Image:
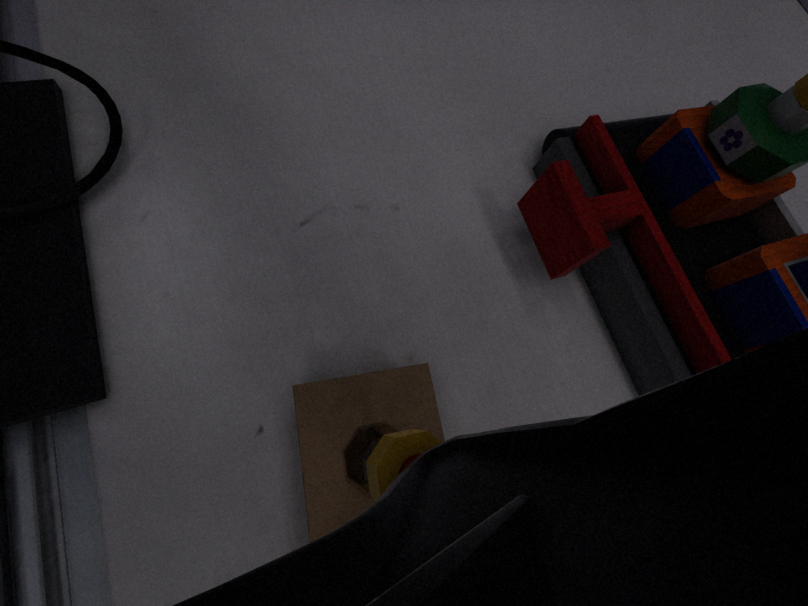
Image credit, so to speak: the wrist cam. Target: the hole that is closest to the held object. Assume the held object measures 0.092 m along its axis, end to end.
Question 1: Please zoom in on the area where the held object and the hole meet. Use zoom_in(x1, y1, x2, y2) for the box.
zoom_in(290, 390, 440, 540)
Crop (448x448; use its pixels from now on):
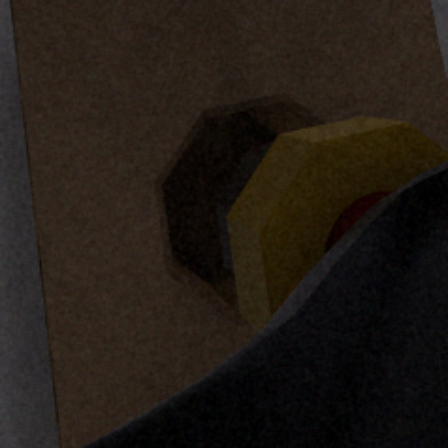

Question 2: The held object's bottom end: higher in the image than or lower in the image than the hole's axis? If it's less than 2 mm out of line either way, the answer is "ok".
ok

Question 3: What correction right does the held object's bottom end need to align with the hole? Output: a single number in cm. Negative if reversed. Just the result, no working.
0.0

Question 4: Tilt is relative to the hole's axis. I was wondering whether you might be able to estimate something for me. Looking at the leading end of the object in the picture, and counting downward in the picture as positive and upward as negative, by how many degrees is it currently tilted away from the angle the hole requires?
-4°

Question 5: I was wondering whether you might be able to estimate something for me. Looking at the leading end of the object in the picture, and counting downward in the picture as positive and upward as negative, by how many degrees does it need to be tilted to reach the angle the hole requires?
+4°

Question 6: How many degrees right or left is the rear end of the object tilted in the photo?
6° right.

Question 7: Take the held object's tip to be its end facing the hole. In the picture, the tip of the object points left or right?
left

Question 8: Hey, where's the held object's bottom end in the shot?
x=290, y=216

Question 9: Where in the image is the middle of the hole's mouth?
x=261, y=205

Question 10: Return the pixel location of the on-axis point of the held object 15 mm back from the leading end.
x=332, y=235

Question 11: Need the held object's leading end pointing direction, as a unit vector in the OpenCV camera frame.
[-0.31, 0.25, 0.92]

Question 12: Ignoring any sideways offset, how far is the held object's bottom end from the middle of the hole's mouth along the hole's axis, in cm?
Hard to tell when looking along the axis: about 2.1 to 3.8 cm. A side view would settle it.

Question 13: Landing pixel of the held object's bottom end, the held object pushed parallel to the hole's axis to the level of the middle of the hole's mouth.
x=259, y=206

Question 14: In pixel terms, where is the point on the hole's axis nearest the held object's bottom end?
x=293, y=214

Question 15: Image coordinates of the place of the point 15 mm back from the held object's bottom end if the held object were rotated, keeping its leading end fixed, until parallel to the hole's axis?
x=315, y=224
